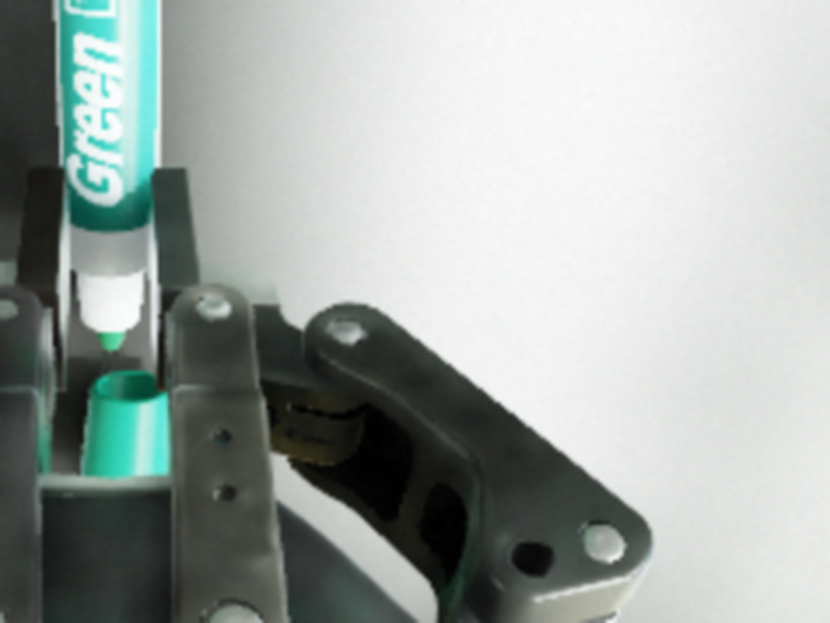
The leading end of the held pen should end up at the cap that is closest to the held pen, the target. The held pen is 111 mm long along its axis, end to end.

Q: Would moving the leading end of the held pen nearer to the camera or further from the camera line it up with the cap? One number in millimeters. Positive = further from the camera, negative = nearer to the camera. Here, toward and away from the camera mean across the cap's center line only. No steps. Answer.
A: 3.5
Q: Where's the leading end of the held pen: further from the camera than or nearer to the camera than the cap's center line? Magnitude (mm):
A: nearer, 3.5 mm
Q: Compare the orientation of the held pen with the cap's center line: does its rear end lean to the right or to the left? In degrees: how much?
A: 0°
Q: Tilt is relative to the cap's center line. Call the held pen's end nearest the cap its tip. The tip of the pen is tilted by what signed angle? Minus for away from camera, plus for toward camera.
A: -12°
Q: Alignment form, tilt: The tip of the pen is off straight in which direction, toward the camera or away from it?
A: The tip is off straight by 12° away from the camera.
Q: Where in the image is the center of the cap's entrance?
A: (130, 386)
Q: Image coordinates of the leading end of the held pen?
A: (110, 346)
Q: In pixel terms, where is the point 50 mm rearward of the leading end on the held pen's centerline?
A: (108, 112)
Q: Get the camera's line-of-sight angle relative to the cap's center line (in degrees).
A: 65°
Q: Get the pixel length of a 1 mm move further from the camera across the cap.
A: 2.1
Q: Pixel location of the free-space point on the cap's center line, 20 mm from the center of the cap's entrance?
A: (131, 295)
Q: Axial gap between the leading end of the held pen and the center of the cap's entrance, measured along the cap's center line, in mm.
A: 10.4 mm
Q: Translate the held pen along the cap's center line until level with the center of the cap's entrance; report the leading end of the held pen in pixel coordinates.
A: (110, 393)
